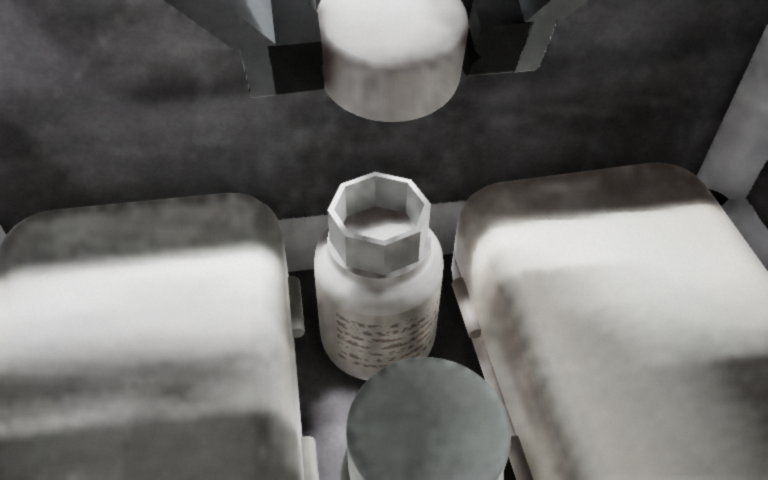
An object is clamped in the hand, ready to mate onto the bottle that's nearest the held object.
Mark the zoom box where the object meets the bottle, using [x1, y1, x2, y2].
[130, 0, 510, 380]
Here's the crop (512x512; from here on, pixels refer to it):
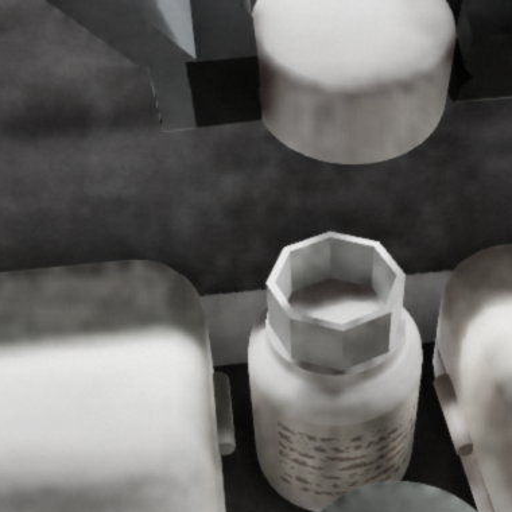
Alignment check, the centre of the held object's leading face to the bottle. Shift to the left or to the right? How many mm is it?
Left, 1.7 mm
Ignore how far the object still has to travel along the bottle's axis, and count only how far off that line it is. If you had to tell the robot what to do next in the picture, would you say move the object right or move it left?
I'd say move it left.
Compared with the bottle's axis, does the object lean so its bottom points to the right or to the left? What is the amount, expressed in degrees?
Left, 1 degree
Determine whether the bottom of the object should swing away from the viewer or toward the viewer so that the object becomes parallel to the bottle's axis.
Toward
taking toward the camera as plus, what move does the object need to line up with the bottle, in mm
+7.6 mm
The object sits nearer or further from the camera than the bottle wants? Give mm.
Further, 7.6 mm.
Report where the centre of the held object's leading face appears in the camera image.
(349, 93)
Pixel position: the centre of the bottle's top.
(336, 278)
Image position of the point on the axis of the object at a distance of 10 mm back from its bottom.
(352, 42)
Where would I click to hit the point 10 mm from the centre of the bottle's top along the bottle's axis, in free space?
(336, 236)
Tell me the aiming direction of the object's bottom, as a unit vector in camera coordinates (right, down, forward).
[-0.03, 0.54, 0.84]
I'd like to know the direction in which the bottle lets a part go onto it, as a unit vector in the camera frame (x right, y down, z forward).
[-0.01, 0.67, 0.74]
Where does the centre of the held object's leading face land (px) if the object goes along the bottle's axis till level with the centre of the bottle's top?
(346, 248)
